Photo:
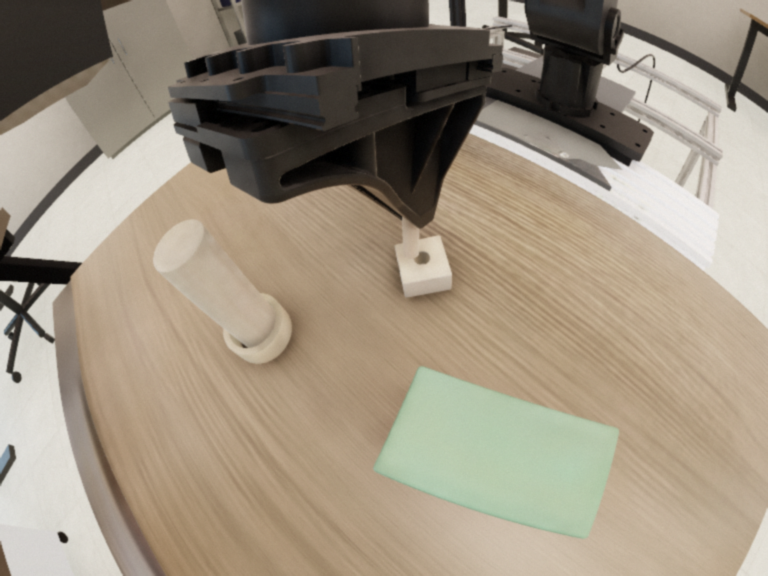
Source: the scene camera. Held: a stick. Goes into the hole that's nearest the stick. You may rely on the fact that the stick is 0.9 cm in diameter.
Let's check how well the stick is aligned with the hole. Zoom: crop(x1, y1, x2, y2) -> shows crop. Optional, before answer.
crop(350, 210, 450, 310)
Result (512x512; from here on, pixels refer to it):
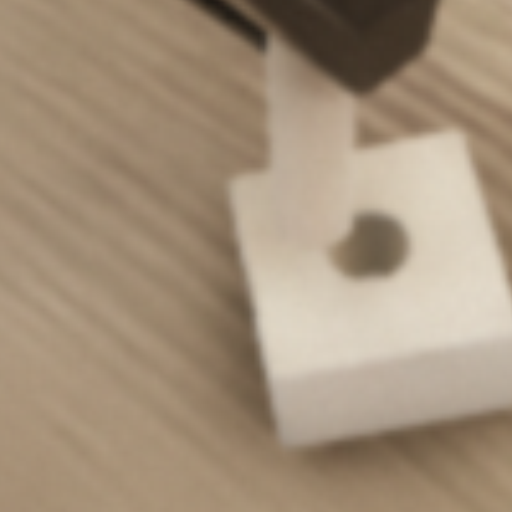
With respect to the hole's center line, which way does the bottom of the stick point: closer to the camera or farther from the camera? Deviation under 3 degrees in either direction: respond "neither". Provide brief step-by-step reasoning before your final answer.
If it were straight, the stick would be seen about 37° from end-on
It's seen about 48° from end-on
Its rear end leans 48 - 37 = 11° farther from the camera, so its bottom points closer to the camera
Answer: Closer
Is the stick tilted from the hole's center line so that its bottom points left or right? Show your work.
Bottom at [311, 224]
20 mm back along its center line: [311, 81]
If it were straight, that would be at [294, 108]
The difference has a component of 19.7 px right
At about 9.68 px/mm, that's 19.7 / 9.68 = 2.0 mm
Its rear end leans asin(2.0 / 20) = 6° that way, so its bottom points left
Answer: Left
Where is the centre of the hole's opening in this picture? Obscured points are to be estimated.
[367, 244]
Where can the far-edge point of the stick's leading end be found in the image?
[308, 198]
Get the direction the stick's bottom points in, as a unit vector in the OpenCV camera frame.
[0.05, 0.68, 0.74]
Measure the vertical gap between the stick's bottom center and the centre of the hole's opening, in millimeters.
5.8
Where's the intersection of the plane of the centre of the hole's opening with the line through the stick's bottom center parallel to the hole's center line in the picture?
[316, 254]
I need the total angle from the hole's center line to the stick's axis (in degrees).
13
